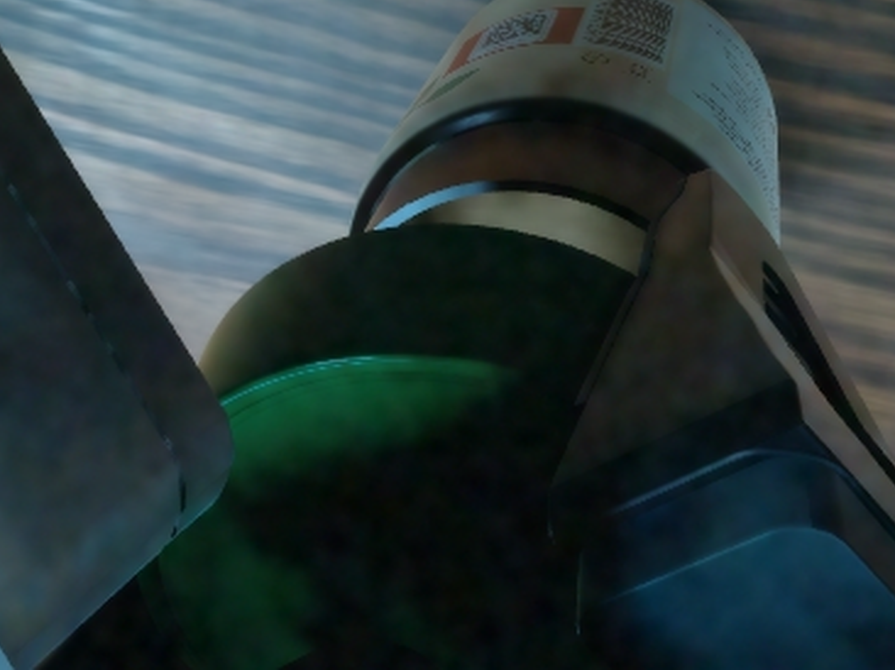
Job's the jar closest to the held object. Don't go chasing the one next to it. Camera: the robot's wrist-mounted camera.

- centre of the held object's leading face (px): (473, 460)
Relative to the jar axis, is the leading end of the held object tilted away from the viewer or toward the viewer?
toward
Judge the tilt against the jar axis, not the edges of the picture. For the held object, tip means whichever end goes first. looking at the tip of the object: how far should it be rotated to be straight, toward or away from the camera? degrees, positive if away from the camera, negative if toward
+4°
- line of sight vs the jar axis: 37°
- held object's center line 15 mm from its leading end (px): (452, 561)
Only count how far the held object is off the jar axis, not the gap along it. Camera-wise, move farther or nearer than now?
Farther
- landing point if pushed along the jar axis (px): (518, 326)
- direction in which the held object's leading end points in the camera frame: [0.11, -0.48, 0.87]
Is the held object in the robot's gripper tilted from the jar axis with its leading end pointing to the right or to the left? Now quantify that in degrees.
5° left
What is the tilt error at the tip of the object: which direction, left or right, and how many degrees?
Left, 5°
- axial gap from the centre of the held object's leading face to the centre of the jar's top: 28.1 mm
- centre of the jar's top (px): (530, 371)
